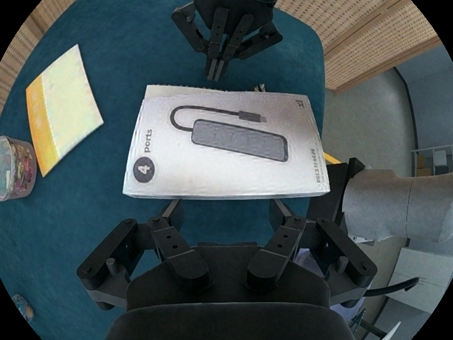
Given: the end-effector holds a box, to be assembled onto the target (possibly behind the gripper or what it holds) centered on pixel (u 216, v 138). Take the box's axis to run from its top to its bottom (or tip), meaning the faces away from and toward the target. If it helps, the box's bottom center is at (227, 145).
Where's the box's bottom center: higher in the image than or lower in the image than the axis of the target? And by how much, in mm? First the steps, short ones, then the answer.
Bottom at (227, 145), target at (216, 138)
Gap along the axis ≈ 54.9 mm
Pushed straight on, it lands at (217, 153)
Its miss has a component of 14.5 px down in the image
Scale that way ≈ 0.73 px/mm
Offset = 14.5 / 0.73 = 19.9 mm
So: 19.9 mm lower

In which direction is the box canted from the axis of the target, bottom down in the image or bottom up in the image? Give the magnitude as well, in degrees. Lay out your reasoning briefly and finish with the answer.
Bottom at (227, 145)
20 mm back along its center line: (227, 135)
If it were straight, that would be at (233, 141)
The difference has a component of 5.5 px up in the image
At about 1.06 px/mm, that's 5.5 / 1.06 = 5.2 mm
Its top leans asin(5.2 / 20) = 15° that way, so its bottom points down in the image
So: 15° down

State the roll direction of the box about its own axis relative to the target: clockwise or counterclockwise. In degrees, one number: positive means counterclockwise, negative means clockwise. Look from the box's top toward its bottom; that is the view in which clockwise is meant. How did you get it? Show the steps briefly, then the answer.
Across its bottom, its midline runs from (140, 148) to (315, 146)
Matched to the target, that would run from (141, 147) to (315, 147)
So it's rolled about 1° counterclockwise
So: 1

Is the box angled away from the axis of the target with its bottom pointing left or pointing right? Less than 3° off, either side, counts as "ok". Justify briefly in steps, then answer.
Bottom at (227, 145)
20 mm back along its center line: (227, 135)
If it were straight, that would be at (233, 141)
The difference has a component of 5.5 px left
At about 1.06 px/mm, that's 5.5 / 1.06 = 5.2 mm
Its top leans asin(5.2 / 20) = 15° that way, so its bottom points right
So: right

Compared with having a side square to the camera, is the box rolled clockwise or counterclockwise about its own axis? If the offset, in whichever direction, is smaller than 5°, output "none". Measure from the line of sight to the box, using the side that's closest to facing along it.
none
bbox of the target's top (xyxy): [133, 84, 283, 195]
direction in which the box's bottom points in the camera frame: [0.02, 0.32, 0.95]
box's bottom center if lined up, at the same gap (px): (226, 126)
